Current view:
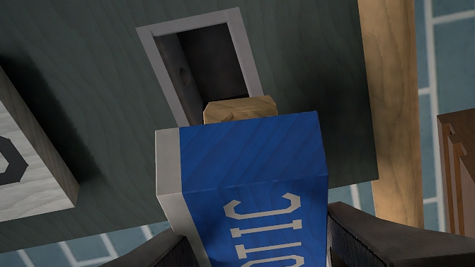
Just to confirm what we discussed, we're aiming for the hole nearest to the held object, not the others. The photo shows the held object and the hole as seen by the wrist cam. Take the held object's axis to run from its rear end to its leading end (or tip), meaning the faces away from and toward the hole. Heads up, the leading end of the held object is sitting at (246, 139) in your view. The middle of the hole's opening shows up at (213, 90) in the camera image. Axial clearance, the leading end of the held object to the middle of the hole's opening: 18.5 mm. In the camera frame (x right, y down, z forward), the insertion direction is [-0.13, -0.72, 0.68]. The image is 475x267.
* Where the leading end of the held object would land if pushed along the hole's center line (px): (244, 97)
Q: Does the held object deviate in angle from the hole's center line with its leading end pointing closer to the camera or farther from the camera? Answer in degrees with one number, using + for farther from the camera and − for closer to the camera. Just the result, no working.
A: -13.4
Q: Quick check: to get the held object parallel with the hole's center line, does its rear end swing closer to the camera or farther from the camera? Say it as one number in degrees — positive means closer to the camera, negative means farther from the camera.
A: 13.4
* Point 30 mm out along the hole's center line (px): (213, 162)
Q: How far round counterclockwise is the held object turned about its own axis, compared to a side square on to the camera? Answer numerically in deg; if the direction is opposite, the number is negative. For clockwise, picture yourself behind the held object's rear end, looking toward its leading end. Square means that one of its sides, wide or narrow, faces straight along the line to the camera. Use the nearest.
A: 2.5
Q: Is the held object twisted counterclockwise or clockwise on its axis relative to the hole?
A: Clockwise
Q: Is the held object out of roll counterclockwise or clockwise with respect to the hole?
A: Clockwise
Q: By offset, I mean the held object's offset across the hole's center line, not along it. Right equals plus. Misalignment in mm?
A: 9.0 mm
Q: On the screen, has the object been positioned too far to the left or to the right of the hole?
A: It has been positioned too far to the right.
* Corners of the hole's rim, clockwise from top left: (154, 37), (228, 22), (262, 135), (200, 148)
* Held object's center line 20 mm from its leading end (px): (253, 202)
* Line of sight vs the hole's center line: 37.7°
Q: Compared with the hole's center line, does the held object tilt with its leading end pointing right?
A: No
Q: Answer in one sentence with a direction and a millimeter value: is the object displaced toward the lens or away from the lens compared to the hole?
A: It is displaced 2.7 mm away from the lens.
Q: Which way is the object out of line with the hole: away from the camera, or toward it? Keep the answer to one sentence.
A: It is out of line away from the camera.
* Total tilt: 13.7°
